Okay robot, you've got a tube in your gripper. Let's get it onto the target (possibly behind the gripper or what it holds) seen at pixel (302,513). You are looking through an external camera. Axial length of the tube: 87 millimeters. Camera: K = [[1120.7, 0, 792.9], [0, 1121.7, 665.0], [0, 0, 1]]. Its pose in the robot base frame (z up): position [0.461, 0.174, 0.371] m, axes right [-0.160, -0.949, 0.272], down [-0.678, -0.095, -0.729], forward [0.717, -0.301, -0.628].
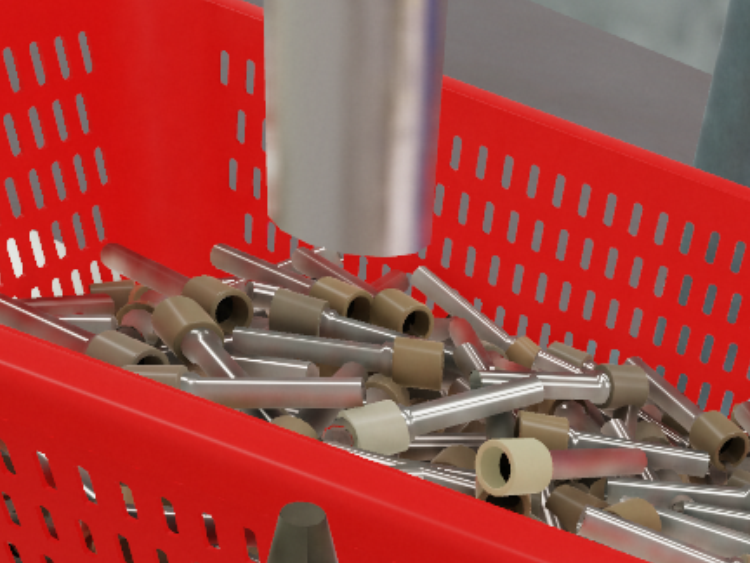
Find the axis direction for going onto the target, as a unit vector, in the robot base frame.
[0.00, 0.00, -1.00]
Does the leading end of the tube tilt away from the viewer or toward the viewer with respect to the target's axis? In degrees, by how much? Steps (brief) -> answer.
Leading end at (352, 223)
10 mm back along its center line: (355, 89)
If it were straight, that would be at (355, 90)
The difference has a component of 1.2 px away from the viewer
At about 4.61 px/mm, that's 1.2 / 4.61 = 0.3 mm
Its top leans asin(0.3 / 10) = 2° that way, so its leading end points toward the viewer
Final answer: 2° toward
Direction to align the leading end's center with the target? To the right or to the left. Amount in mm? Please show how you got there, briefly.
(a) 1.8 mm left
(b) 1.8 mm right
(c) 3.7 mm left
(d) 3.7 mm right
Leading end at (352, 223), target at (302, 513)
Gap along the axis ≈ 28.9 mm
Pushed straight on, it lands at (344, 519)
Its miss has a component of 42.6 px to the right
Scale that way ≈ 11.45 px/mm
Offset = 42.6 / 11.45 = 3.7 mm
Final answer: c
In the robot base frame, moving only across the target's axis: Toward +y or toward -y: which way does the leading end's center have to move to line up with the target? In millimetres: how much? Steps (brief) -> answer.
Move to the right ≈ -3.7 mm, along [0.12, -0.99, 0.00]
Move away from the viewer ≈ 0.6 mm, along [0.99, 0.12, 0.00]
y: -3.7 × -0.99 + 0.6 × 0.12 = 3.7 mm
Final answer: 3.7 mm +y
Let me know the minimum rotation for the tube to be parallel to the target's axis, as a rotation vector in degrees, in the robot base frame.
[0, -1, 0]
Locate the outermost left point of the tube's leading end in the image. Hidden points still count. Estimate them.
(267, 210)
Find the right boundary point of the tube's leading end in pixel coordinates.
(433, 235)
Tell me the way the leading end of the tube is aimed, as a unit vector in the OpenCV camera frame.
[-0.27, 0.75, 0.61]
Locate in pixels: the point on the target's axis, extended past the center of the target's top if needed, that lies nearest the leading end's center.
(301, 212)
